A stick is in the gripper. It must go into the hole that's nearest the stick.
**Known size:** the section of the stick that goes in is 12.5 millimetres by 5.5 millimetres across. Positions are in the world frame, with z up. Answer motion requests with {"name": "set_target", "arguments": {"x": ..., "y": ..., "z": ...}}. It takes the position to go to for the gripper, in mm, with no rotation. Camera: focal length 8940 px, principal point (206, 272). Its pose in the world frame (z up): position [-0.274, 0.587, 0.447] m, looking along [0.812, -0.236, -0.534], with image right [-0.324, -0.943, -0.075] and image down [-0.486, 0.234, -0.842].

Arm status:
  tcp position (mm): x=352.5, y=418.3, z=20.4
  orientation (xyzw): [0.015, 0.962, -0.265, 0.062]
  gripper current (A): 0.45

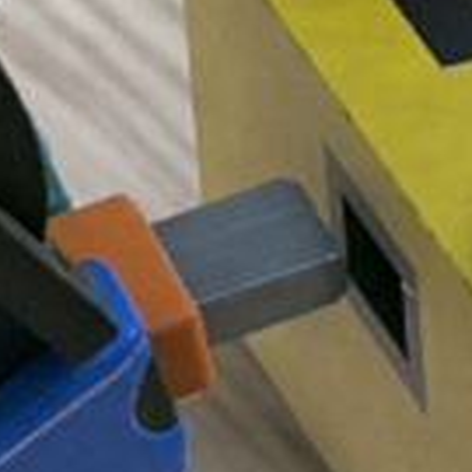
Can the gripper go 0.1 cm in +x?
{"name": "set_target", "arguments": {"x": 353.5, "y": 418.3, "z": 20.4}}

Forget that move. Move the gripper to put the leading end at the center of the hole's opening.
{"name": "set_target", "arguments": {"x": 350.5, "y": 414.7, "z": 16.2}}
